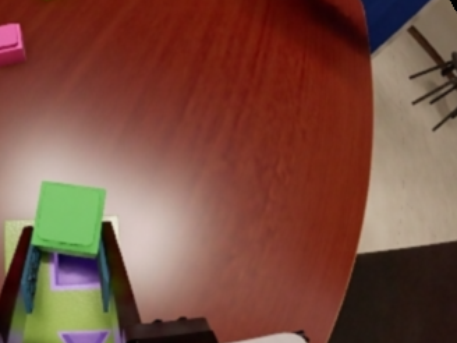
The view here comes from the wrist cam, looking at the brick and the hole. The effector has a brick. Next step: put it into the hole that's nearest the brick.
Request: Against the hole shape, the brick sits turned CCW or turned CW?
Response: CW
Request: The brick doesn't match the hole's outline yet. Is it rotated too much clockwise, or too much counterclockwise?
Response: It's rotated too much clockwise.
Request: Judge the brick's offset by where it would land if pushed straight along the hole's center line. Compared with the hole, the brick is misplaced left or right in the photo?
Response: Left
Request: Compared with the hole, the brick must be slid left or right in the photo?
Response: Right
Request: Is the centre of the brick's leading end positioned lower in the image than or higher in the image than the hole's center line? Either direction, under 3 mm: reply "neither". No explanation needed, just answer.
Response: higher
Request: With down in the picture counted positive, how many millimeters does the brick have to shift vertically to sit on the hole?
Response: 17 mm
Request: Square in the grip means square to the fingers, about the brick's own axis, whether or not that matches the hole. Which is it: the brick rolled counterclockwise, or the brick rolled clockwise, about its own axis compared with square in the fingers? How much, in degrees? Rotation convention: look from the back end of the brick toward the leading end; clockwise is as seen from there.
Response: clockwise, 12°
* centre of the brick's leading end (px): [72, 228]
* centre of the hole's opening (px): [81, 257]
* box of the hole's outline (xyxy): [53, 228, 109, 285]
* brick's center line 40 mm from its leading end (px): [68, 215]
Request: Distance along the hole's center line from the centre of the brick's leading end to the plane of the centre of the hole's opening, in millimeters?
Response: Hard to tell from nearly end-on: about 0 to 14 mm. A side view would settle it.
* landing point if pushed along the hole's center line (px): [72, 228]
